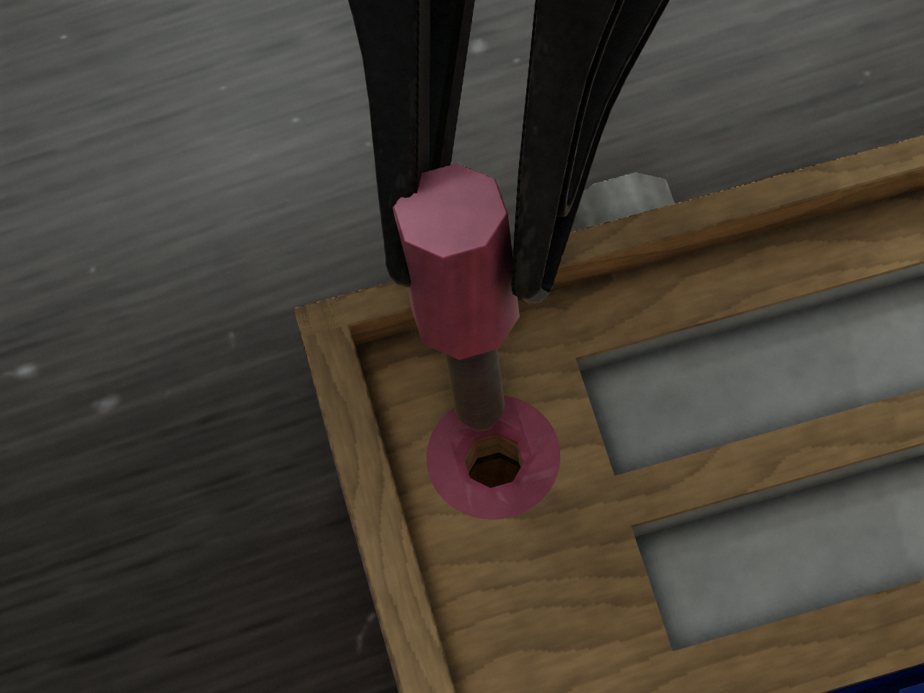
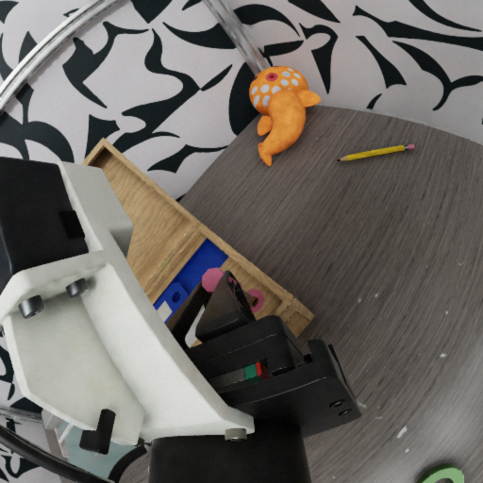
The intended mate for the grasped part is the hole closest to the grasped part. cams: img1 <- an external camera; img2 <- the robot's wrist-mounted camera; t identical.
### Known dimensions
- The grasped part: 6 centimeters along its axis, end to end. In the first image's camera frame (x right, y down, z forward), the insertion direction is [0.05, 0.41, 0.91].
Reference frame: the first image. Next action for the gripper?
Tilt the grasped part's back end 6.5 degrees to the near side, pivoting on its leading end. Move the grasped part 1 mm right and 3 mm to the near side. Then slide it straight in.

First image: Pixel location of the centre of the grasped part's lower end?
(481, 417)

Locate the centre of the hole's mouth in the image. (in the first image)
(493, 456)

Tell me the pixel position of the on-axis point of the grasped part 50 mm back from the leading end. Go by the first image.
(455, 248)

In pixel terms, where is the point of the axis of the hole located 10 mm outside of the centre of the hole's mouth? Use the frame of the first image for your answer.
(490, 433)

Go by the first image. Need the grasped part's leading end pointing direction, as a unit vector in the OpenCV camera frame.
[0.08, 0.51, 0.86]

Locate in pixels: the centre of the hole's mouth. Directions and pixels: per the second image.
(252, 300)

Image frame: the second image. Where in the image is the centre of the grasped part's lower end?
(249, 298)

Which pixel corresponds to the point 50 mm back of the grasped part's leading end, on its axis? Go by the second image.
(220, 283)

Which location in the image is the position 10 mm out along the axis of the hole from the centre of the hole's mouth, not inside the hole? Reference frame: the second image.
(247, 297)

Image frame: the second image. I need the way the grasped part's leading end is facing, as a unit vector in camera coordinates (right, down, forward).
[0.40, 0.40, 0.82]

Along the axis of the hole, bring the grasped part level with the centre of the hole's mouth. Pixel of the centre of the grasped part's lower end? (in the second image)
(255, 302)

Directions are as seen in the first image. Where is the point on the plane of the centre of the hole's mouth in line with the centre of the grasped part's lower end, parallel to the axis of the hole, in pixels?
(484, 443)

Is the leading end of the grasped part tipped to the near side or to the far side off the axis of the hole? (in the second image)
Far side

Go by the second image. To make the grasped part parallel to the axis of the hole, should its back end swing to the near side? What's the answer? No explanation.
No
